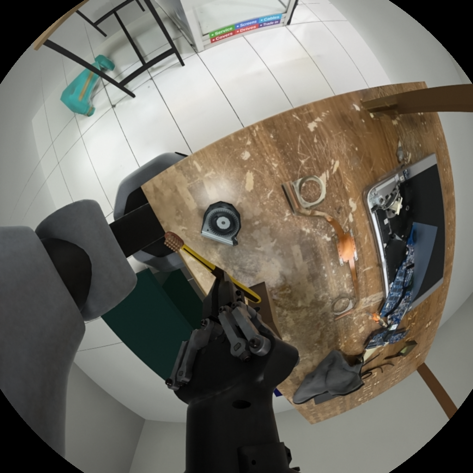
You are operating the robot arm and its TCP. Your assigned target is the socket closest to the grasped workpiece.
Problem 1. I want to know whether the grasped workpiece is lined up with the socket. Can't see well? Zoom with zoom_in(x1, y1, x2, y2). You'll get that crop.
zoom_in(230, 230, 330, 330)
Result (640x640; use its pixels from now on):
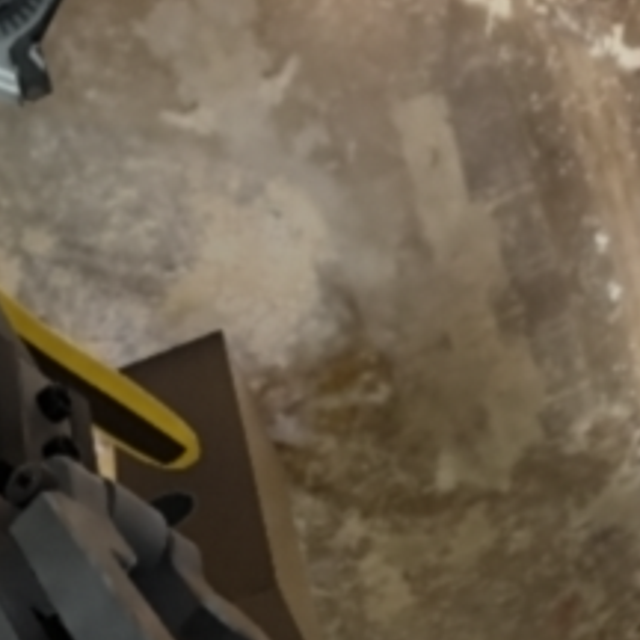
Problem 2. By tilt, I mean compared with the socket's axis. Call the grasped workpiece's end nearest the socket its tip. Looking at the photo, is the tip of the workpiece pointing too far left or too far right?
It's pointing too far right.
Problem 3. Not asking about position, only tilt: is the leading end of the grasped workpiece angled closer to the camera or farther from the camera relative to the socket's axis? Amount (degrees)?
Farther, 12.0°
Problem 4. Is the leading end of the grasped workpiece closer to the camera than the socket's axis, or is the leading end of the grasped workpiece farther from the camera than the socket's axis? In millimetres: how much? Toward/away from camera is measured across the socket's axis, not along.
Closer, 4.0 mm
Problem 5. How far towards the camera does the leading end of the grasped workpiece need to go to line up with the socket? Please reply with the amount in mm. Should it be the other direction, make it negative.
-4.0
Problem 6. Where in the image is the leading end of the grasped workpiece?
[190, 458]
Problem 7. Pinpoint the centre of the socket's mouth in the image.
[164, 512]
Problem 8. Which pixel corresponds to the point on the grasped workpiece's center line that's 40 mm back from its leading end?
[53, 365]
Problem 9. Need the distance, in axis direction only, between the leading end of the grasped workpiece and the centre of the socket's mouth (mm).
12.0 mm
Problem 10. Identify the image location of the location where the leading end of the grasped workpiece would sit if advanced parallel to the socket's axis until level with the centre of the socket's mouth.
[211, 501]
